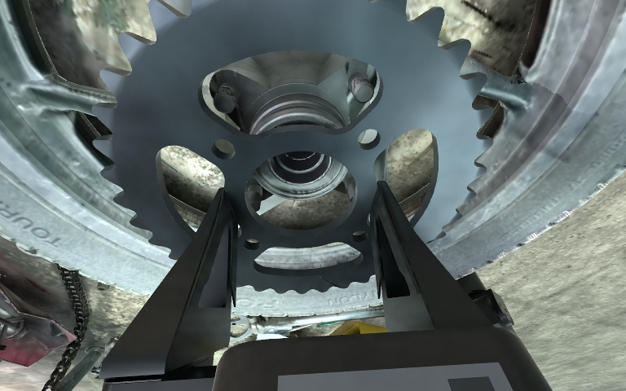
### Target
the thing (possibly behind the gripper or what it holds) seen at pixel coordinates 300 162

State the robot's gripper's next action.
Move the held object 14.4 mm toward the camera. Then slide it straight on.
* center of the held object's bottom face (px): [301, 192]
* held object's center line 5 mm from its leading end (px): [301, 198]
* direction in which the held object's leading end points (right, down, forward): [-0.05, -0.64, 0.77]
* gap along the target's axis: 8.6 mm
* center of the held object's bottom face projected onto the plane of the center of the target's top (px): [301, 183]
